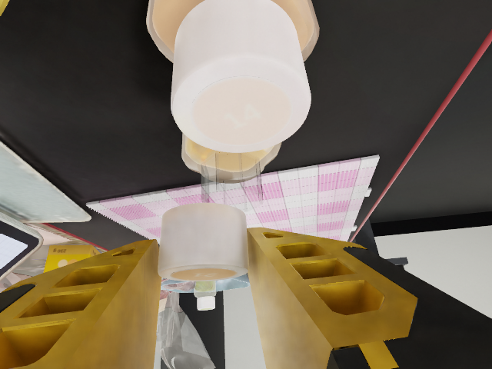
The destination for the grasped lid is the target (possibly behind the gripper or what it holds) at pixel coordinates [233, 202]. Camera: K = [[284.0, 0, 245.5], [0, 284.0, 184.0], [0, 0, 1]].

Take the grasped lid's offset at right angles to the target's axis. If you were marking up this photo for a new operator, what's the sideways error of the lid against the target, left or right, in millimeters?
Left, 10.1 mm
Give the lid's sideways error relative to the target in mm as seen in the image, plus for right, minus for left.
-10.1 mm
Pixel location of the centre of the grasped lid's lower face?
(204, 218)
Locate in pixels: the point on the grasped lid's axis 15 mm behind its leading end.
(204, 262)
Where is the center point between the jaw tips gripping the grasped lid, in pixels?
(204, 249)
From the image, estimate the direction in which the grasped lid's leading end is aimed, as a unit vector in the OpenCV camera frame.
[-0.06, -0.89, 0.46]
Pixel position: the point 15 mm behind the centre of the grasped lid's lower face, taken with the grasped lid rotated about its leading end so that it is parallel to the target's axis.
(204, 262)
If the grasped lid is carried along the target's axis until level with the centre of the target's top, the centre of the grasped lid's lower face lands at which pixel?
(204, 201)
